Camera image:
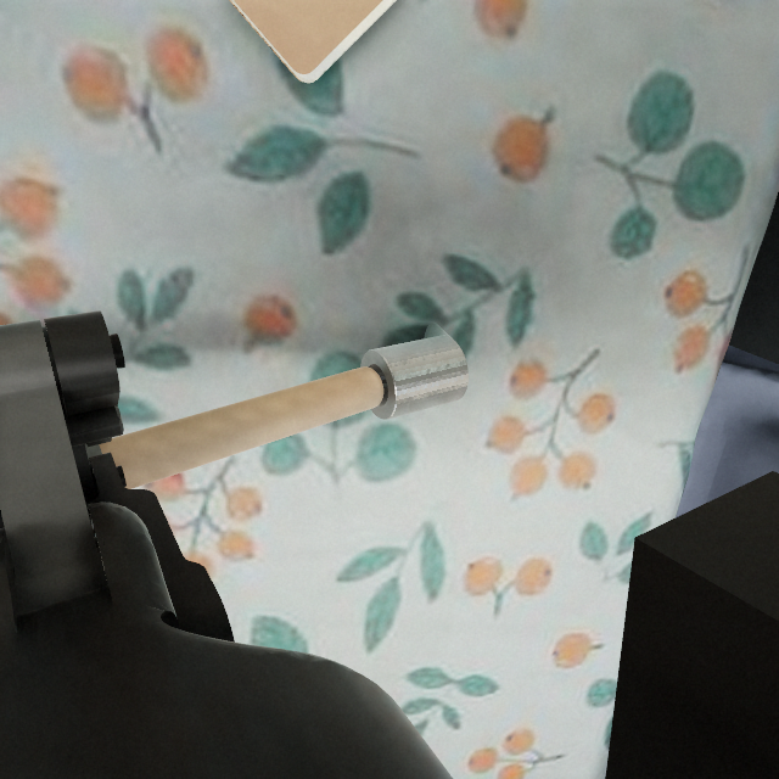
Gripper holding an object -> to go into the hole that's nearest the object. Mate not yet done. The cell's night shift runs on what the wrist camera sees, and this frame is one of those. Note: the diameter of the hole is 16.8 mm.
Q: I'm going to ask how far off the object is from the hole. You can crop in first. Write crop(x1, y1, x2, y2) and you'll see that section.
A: crop(260, 290, 450, 480)
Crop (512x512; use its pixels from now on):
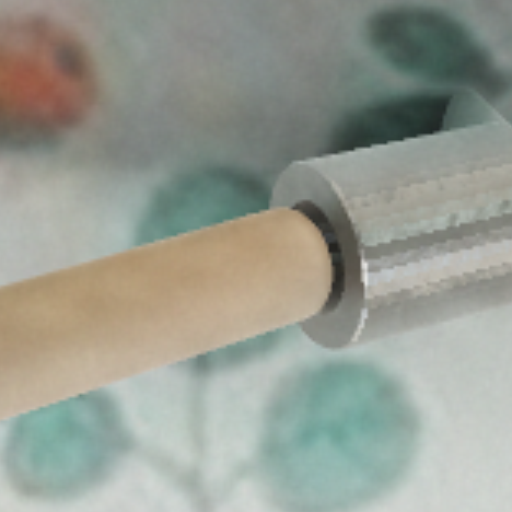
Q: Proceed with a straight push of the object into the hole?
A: No. Swing the object's tail end 3.3 degrees toward the top of the picture and 6.3 degrees to the far side, pivoting on its leading end. Move the object 3.9 mm to the far side. Then slide it straight in.
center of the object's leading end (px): (313, 256)
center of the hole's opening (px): (314, 257)
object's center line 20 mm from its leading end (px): (196, 292)
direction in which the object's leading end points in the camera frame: [0.78, -0.25, 0.57]
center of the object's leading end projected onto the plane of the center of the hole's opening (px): (326, 253)
